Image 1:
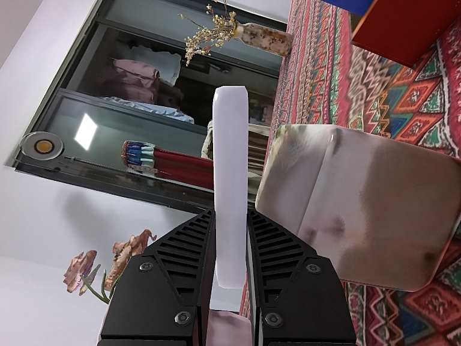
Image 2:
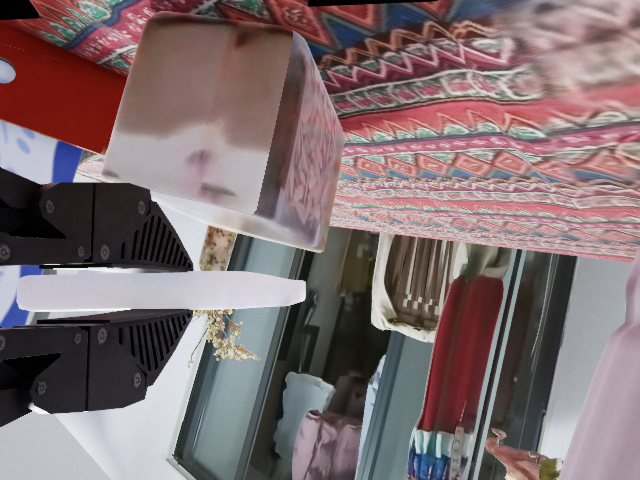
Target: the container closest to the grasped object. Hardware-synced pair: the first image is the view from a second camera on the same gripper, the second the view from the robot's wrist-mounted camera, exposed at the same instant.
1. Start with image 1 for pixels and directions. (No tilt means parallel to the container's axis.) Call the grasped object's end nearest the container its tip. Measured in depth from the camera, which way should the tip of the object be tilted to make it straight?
Away from the camera

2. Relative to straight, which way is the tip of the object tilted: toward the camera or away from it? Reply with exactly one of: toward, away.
toward

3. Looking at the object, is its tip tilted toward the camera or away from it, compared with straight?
toward

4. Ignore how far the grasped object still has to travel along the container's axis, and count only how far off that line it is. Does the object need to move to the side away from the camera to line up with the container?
Yes

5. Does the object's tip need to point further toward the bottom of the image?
Yes

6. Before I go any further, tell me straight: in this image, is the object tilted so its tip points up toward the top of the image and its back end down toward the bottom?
Yes

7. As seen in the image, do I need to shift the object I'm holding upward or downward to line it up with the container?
downward

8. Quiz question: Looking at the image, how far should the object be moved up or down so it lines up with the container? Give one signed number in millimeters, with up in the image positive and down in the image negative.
-11.4 mm
